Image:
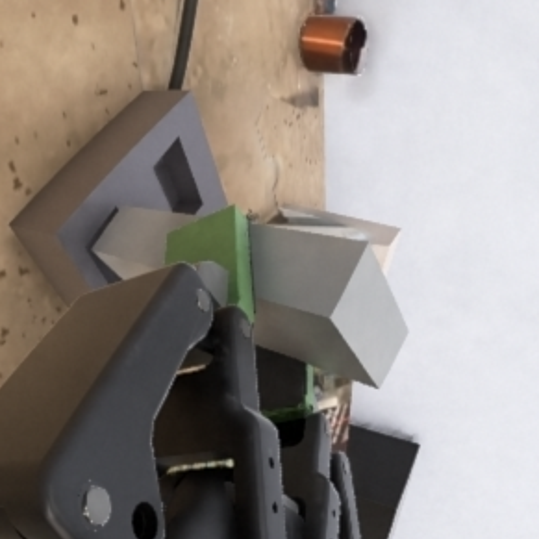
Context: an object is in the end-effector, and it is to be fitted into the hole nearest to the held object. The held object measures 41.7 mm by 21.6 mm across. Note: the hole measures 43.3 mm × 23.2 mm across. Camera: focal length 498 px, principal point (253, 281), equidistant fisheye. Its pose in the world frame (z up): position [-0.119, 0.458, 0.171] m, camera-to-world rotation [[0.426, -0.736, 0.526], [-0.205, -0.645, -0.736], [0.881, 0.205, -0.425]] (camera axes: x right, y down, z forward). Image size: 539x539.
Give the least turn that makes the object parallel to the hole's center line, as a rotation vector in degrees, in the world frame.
[13, 10, 0]

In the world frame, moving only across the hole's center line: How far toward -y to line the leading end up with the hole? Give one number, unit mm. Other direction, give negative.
+3.7

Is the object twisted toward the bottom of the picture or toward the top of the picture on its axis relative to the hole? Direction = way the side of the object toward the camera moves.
down

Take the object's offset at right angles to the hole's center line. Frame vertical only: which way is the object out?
Toward the top

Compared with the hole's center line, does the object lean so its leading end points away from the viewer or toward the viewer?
away

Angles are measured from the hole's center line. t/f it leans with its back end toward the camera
true

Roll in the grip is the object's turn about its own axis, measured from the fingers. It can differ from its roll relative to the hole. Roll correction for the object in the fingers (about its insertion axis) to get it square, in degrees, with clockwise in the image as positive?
3°

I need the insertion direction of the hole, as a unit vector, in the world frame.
[0.00, 0.00, -1.00]

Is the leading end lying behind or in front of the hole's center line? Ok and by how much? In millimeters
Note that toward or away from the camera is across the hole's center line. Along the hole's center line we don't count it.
in front, 2.8 mm

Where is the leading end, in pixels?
(137, 259)

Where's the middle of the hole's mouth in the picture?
(120, 261)

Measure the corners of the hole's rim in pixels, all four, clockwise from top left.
(116, 205), (151, 274), (125, 312), (83, 245)

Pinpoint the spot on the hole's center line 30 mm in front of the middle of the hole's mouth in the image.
(176, 275)

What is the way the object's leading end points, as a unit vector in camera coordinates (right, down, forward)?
[-0.72, -0.19, 0.67]

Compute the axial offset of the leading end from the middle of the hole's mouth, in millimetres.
11.1 mm

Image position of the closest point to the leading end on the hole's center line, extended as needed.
(140, 266)

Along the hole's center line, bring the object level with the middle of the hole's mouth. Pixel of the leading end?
(117, 254)

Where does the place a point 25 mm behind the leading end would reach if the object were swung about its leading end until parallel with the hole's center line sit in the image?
(186, 271)
